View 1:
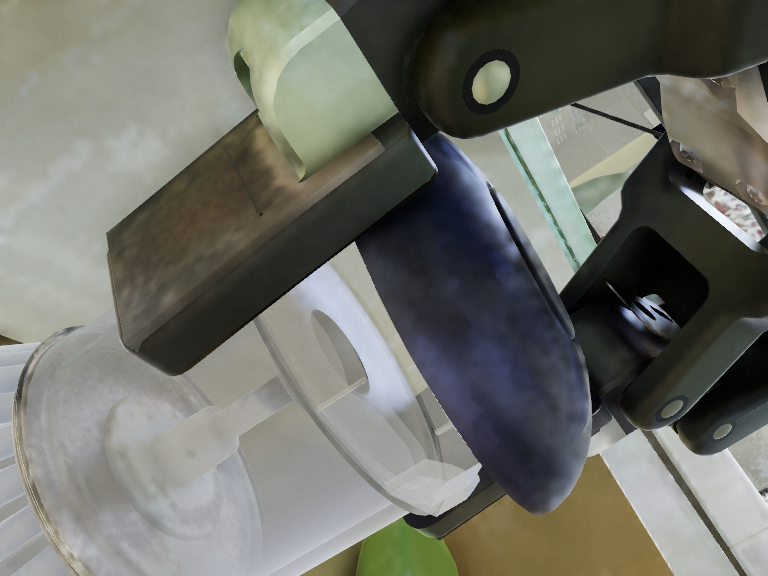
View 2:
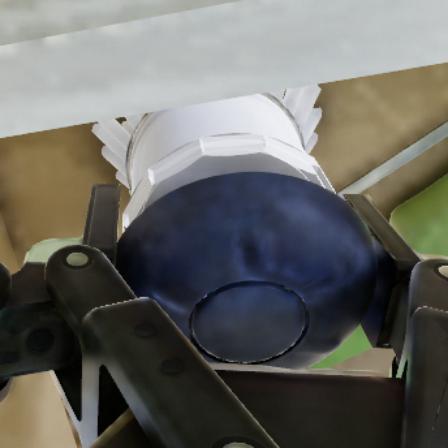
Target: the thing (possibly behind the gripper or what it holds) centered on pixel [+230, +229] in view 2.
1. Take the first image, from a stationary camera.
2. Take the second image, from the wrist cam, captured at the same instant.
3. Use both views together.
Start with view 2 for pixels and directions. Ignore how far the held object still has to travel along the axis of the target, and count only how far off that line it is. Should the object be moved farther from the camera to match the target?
No

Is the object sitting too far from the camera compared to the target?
Yes

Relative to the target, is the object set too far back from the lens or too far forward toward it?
Too far back from the lens, 3.4 mm.

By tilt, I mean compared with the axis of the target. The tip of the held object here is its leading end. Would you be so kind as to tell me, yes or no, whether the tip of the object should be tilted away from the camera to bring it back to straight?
Yes
